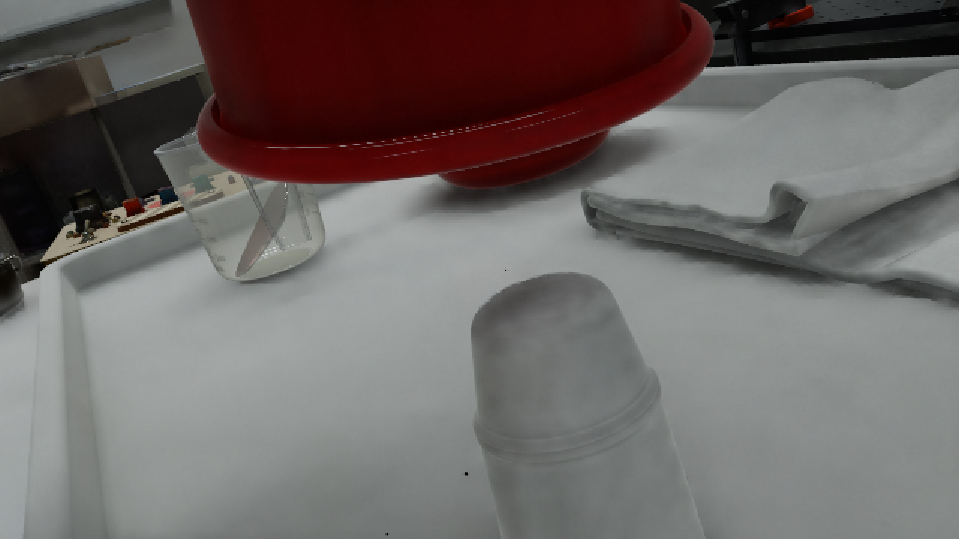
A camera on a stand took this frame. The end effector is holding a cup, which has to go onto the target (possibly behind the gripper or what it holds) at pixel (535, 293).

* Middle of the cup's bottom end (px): [454, 86]
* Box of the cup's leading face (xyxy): [205, 18, 712, 189]
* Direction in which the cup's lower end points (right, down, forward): [0.17, 0.87, 0.46]
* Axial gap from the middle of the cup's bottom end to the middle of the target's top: 40 mm
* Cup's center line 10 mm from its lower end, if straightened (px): [438, 32]
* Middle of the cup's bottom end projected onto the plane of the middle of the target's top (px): [512, 287]

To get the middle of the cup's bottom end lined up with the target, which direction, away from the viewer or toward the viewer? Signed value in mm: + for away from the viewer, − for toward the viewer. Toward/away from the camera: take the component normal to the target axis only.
-7

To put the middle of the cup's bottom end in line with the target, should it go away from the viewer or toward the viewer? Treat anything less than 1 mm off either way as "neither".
Toward

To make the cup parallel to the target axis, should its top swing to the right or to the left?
Left

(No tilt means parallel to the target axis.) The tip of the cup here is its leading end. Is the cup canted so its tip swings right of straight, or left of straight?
Left

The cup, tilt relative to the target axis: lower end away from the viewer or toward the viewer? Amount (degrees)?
9° away

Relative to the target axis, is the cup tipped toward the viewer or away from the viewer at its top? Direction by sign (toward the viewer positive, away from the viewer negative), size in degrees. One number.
9
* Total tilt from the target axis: 10°
